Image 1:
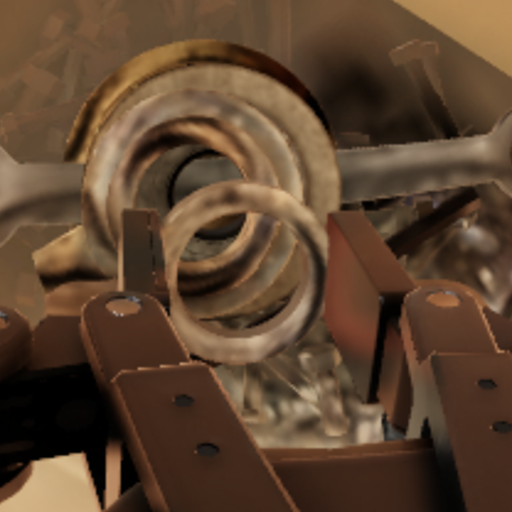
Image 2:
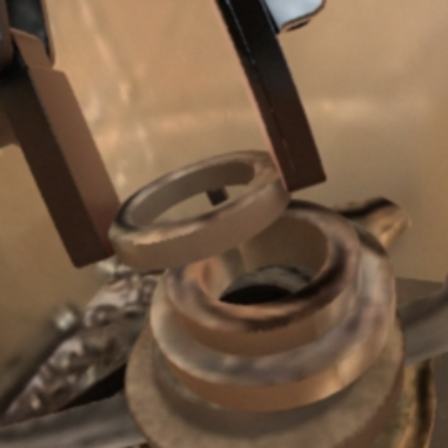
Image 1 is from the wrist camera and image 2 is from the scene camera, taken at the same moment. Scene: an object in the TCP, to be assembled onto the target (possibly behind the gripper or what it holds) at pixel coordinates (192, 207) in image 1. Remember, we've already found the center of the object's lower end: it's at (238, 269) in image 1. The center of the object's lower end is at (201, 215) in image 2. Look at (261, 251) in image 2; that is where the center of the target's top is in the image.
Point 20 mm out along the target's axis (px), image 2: (231, 148)
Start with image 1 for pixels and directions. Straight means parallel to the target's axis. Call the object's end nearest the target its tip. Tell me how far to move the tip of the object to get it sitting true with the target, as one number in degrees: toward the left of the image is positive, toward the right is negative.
-4°
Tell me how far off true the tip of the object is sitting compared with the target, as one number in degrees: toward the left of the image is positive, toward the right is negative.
4°
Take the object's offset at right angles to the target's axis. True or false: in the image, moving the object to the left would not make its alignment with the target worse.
True
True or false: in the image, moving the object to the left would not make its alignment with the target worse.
True
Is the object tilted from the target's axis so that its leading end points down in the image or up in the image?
Up
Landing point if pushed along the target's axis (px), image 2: (206, 229)
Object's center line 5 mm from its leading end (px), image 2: (192, 193)
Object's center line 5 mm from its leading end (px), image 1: (242, 276)
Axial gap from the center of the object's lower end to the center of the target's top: 3 mm
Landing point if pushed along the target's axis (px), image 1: (237, 267)
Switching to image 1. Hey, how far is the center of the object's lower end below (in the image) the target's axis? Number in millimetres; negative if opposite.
12
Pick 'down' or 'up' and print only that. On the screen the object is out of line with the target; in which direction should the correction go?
up
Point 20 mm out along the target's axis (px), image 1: (196, 214)
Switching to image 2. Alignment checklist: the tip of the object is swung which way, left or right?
right
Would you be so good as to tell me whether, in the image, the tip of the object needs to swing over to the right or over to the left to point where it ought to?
It needs to swing 3° over to the left.
